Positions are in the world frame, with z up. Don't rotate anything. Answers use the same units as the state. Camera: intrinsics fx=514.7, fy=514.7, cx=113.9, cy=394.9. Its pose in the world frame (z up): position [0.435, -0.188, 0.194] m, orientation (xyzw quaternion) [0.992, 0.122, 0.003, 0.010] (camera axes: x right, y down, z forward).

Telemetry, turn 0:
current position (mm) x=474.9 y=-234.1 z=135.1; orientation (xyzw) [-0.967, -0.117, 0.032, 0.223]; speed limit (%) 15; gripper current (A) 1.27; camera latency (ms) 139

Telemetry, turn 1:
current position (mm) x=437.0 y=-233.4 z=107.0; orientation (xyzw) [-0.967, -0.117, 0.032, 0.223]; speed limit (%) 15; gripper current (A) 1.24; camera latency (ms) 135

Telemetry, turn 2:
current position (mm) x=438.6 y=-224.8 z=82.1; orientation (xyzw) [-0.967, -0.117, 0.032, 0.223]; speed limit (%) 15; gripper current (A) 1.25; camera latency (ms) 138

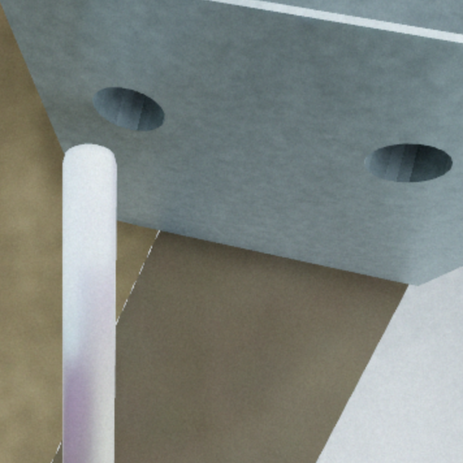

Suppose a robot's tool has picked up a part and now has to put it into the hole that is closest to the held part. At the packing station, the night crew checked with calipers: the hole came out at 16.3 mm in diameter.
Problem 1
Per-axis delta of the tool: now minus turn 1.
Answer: x=1.6 y=8.6 z=-24.9
